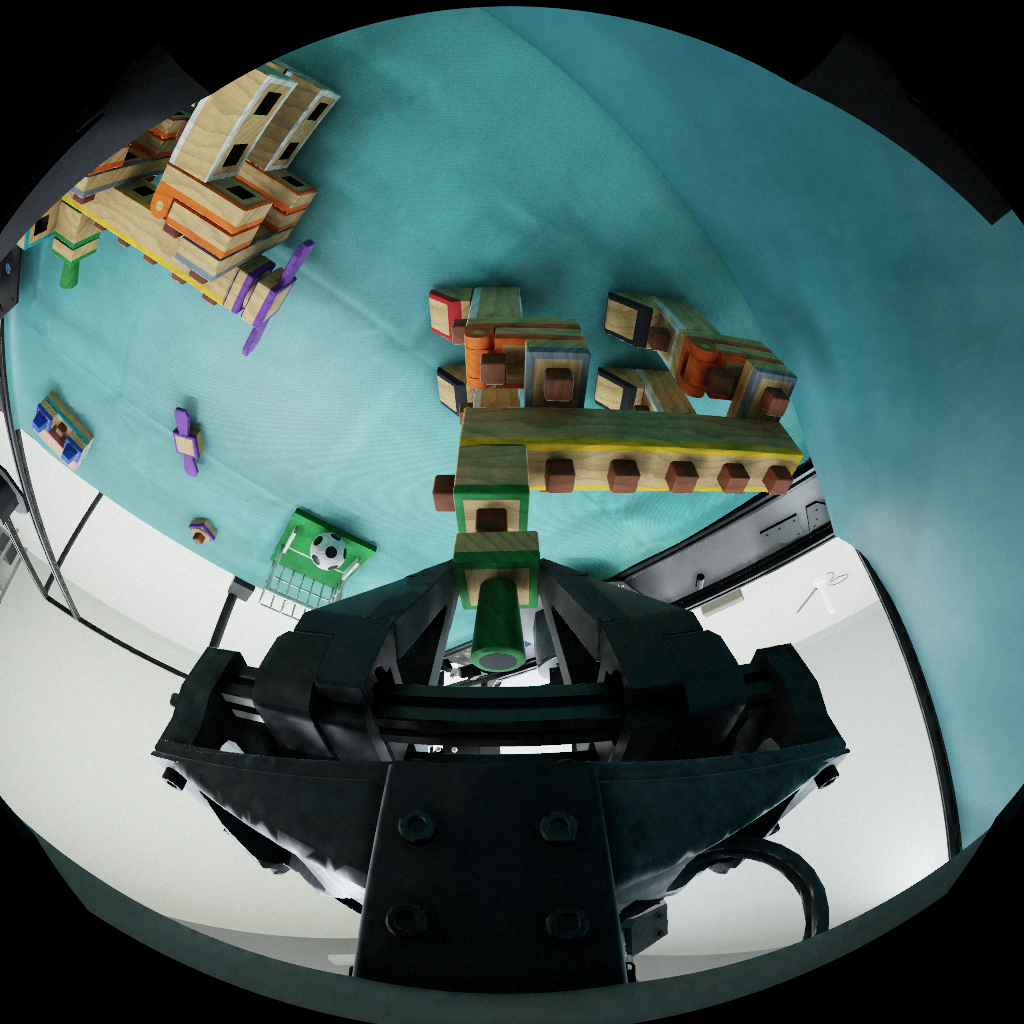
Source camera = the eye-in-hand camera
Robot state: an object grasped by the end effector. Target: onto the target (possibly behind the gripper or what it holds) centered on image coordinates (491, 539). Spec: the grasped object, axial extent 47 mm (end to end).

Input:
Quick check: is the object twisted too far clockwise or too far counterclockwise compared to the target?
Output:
counterclockwise
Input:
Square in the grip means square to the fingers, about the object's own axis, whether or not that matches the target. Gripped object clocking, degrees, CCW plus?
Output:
+2°
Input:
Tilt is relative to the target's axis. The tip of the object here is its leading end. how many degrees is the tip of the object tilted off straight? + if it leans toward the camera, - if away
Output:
-5°
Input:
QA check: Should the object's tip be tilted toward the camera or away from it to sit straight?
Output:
The tip should be tilted 5° toward the camera.
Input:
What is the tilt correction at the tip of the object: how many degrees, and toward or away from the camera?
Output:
5° toward the camera
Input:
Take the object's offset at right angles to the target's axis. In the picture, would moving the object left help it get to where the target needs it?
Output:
Yes
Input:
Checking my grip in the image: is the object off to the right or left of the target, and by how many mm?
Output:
Right, 3.0 mm
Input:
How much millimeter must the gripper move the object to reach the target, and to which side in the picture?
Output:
3.0 mm to the left
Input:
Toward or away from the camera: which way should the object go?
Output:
Toward the camera
